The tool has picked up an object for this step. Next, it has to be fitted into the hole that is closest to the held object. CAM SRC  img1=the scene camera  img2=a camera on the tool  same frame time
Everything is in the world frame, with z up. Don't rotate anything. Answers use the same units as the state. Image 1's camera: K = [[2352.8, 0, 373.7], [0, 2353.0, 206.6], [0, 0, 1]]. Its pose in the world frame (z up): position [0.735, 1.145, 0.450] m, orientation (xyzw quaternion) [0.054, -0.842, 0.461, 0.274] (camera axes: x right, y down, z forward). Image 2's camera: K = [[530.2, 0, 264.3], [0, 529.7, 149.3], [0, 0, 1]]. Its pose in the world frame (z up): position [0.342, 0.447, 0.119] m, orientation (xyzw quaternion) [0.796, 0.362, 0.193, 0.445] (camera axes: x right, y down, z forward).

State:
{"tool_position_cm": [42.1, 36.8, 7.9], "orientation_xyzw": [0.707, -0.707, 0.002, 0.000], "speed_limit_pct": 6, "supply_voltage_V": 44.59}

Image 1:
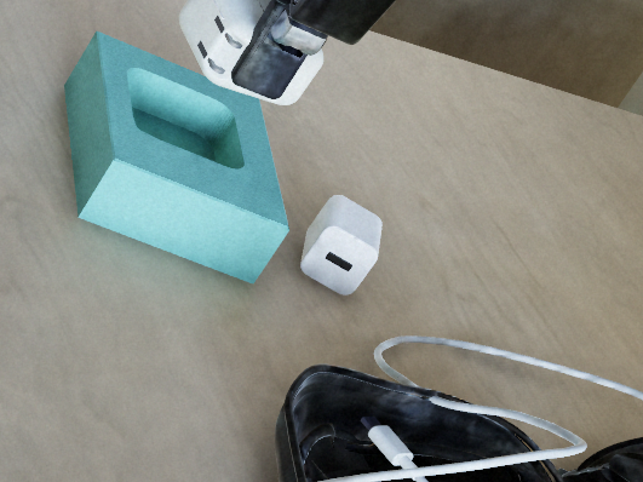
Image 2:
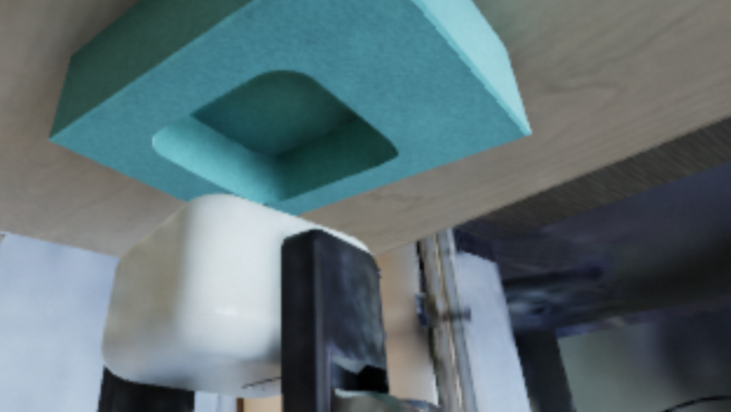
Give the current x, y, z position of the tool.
[42.1, 36.8, 7.9]

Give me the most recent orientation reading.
[0.707, -0.707, 0.002, 0.000]

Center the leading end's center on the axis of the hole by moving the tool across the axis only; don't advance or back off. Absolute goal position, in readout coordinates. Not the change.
[42.7, 37.2, 7.9]
